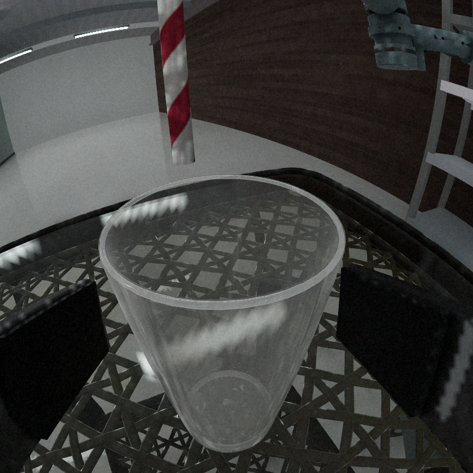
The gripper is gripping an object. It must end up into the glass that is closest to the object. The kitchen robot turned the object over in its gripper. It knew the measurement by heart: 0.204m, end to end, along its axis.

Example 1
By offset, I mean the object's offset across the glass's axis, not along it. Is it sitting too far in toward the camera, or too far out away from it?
Too far out away from it
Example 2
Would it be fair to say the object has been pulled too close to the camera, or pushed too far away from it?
pushed
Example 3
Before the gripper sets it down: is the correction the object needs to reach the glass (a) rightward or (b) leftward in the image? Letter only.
a
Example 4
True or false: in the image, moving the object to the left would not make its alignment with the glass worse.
False
